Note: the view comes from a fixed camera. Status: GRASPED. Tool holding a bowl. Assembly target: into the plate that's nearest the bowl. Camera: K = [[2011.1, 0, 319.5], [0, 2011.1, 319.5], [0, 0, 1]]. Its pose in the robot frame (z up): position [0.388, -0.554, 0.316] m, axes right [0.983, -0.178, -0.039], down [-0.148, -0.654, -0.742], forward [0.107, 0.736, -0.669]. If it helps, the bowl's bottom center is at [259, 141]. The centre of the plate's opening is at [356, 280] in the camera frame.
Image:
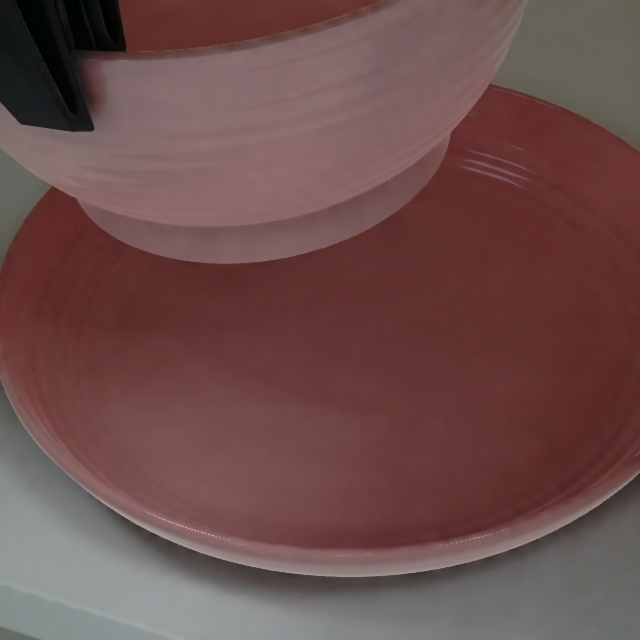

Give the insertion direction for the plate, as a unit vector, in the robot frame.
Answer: [0.00, 0.00, -1.00]

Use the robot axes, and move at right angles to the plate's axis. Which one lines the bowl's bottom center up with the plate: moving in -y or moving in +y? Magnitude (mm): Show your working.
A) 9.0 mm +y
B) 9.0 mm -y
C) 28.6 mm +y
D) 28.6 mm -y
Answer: Move right ≈ 21.0 mm, along [0.99, -0.14, 0.00]
Move away from the camera ≈ -25.9 mm, along [0.14, 0.99, 0.00]
y: 21.0 × -0.14 + -25.9 × 0.99 = -28.6 mm
=> D

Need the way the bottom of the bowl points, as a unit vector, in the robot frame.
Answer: [0.08, -0.02, -1.00]

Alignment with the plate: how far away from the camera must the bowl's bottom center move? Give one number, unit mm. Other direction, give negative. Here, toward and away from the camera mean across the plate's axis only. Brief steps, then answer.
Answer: Bottom at [259, 141], plate at [356, 280]
Gap along the axis ≈ 22.7 mm
Pushed straight in, it lands at [265, 215]
Its miss has a component of 69.2 px away from the camera
Scale that way ≈ 2.67 px/mm
Offset = 69.2 / 2.67 = 25.9 mm
=> -25.9

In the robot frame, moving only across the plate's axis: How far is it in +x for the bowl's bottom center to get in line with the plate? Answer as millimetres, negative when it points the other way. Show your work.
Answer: Move right ≈ 21.0 mm, along [0.99, -0.14, 0.00]
Move away from the camera ≈ -25.9 mm, along [0.14, 0.99, 0.00]
x: 21.0 × 0.99 + -25.9 × 0.14 = 17.2 mm
=> 17.2

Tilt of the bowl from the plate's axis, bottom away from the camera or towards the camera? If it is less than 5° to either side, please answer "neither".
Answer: neither

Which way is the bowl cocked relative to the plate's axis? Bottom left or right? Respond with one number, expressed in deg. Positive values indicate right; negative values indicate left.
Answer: 5

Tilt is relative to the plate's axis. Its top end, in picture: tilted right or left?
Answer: left

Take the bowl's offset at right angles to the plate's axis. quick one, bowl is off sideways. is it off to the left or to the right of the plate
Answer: to the left

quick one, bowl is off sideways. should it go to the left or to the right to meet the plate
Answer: to the right

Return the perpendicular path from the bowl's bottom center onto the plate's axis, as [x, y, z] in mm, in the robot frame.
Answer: [17.2, -28.6, 0.0]
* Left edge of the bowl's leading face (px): [70, 165]
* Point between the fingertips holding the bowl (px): [88, 110]
